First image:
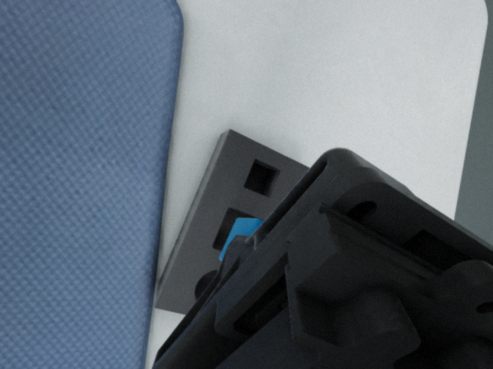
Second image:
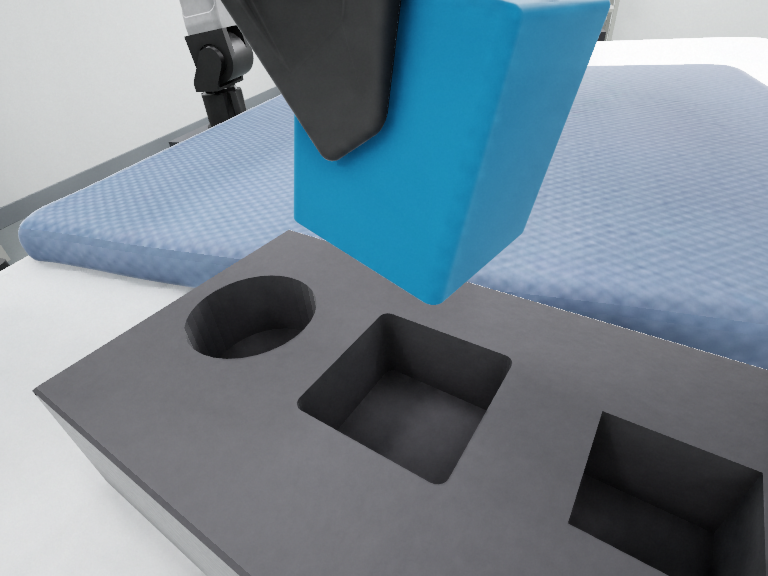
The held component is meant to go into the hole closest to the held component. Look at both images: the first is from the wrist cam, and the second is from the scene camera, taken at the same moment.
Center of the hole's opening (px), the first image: (239, 234)
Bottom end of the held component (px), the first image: (247, 246)
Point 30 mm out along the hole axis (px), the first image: (250, 244)
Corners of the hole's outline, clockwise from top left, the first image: (228, 206), (266, 221), (250, 260), (211, 247)
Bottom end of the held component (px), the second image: (412, 224)
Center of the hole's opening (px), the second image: (407, 381)
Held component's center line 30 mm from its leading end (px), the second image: (448, 48)
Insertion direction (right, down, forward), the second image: [0.07, 0.81, 0.59]
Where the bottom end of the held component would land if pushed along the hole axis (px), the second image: (417, 367)
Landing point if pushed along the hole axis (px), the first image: (234, 232)
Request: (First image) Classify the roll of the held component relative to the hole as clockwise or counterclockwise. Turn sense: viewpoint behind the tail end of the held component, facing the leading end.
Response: Clockwise
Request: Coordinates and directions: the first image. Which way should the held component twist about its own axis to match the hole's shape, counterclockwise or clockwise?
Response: Counterclockwise
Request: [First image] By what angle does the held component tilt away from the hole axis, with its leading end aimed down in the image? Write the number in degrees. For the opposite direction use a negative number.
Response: 12
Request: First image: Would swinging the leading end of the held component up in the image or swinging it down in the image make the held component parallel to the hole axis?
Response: Up
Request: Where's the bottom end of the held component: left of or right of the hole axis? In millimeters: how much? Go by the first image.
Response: Left, 4.7 mm
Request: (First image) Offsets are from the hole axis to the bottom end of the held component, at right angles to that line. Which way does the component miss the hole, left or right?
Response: left
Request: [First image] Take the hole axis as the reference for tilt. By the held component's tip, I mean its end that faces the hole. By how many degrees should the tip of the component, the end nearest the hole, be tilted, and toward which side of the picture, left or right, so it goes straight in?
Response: 3° to the right
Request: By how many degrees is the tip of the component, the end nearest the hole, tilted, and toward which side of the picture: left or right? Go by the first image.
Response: 3° to the left
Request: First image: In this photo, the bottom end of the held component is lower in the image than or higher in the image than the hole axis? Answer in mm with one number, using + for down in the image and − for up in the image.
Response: -1.8
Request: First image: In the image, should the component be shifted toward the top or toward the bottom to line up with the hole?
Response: Toward the bottom
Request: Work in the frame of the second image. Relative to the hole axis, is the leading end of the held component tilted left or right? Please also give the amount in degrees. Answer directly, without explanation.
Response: Left, 11 degrees
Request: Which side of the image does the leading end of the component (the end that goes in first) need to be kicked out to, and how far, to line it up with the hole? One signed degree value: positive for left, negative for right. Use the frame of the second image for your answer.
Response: -11°
